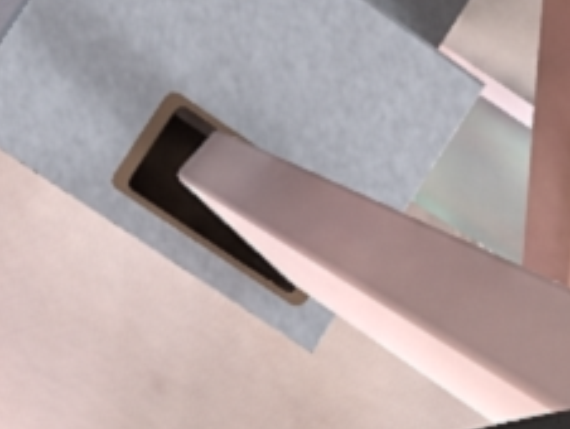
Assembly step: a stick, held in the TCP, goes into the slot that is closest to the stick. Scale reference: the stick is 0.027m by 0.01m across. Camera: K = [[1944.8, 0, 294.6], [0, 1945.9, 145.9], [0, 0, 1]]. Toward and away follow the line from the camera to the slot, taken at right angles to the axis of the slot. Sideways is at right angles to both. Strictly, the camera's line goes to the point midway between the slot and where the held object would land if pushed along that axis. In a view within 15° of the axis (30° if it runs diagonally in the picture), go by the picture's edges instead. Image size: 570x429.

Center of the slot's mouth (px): x=236, y=200
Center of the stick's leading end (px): x=258, y=208
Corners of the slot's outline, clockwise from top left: x=179, y=102, x=344, y=215, x=291, y=296, x=124, y=185
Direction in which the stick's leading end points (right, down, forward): [-0.25, -0.10, 0.96]
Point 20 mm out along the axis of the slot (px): x=268, y=214
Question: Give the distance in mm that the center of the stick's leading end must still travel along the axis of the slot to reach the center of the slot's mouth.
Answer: Hard to tell when looking along the axis: roughly 0 to 10 mm. A side view would help.
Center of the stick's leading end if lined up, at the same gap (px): x=238, y=201
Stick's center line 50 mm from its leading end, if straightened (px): x=351, y=249
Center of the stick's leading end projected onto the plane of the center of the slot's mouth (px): x=256, y=207
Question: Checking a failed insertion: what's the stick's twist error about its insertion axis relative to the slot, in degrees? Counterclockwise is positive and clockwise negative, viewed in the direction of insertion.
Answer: -8.6°
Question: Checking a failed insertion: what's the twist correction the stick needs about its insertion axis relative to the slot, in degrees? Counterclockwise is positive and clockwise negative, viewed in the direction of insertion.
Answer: 8.6°
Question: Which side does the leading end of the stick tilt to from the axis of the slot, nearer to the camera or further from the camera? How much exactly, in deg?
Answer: Further, 0.3°
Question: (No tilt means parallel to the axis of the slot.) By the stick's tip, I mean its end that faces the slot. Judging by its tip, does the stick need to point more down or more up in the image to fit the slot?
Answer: down
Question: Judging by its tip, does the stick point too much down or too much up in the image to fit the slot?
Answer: up
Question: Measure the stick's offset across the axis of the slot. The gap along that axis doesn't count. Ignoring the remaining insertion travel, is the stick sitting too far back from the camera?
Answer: Yes.
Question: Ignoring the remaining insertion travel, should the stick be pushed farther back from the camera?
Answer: No.
